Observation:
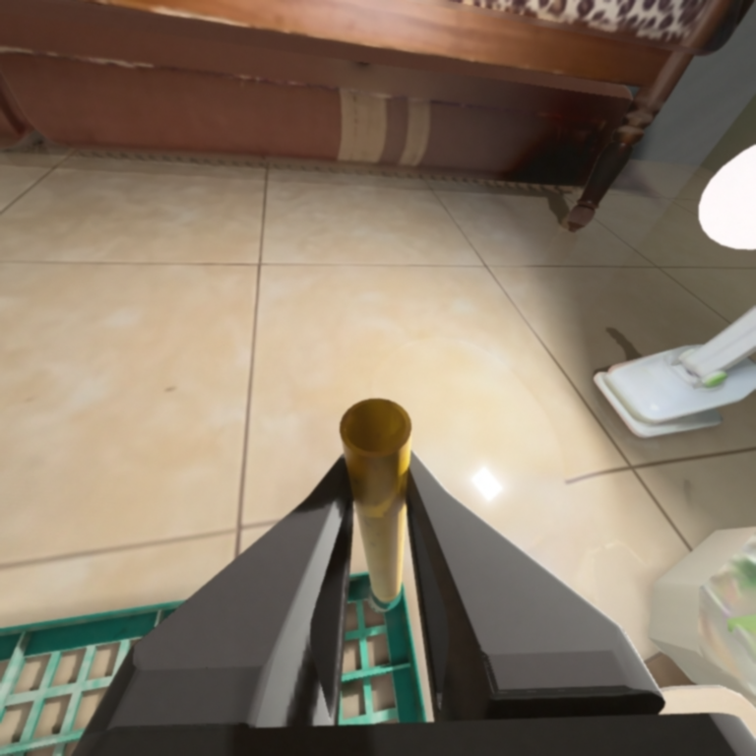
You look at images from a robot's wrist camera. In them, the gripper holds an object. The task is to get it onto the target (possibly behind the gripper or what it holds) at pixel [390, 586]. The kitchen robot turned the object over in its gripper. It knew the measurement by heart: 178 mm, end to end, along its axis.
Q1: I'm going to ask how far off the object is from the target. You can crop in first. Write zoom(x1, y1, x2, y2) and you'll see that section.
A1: zoom(330, 550, 430, 650)
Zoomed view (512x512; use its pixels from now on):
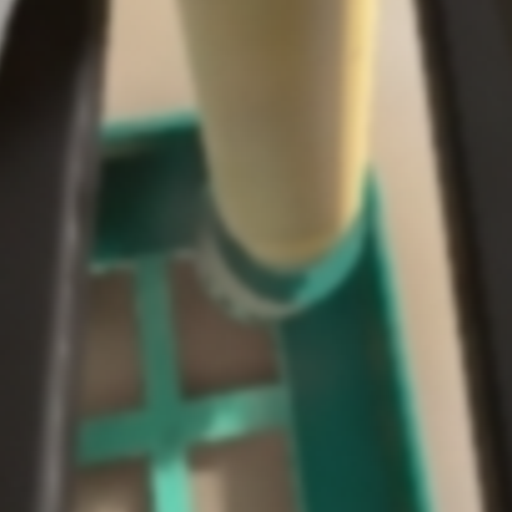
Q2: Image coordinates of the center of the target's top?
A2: (310, 184)
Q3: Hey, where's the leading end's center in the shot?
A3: (287, 174)
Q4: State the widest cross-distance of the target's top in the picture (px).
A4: 137
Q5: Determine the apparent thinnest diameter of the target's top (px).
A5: 113
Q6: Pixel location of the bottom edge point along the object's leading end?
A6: (289, 265)
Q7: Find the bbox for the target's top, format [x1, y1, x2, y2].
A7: [254, 117, 367, 254]
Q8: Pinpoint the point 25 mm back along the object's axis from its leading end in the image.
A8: (284, 123)
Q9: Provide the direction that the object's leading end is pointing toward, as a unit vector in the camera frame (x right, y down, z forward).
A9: [0.03, 0.70, 0.71]
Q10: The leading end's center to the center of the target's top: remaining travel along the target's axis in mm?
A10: Unclear from nearly end-on: probably 0 to 19 mm. A side view would help.
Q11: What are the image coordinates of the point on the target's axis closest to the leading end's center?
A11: (321, 174)
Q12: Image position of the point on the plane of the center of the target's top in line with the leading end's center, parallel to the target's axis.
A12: (278, 184)
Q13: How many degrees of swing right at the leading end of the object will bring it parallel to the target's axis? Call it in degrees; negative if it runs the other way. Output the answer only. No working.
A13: -9
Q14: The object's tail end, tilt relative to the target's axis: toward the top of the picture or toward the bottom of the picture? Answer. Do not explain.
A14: up
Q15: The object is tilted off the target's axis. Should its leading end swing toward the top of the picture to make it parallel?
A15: yes
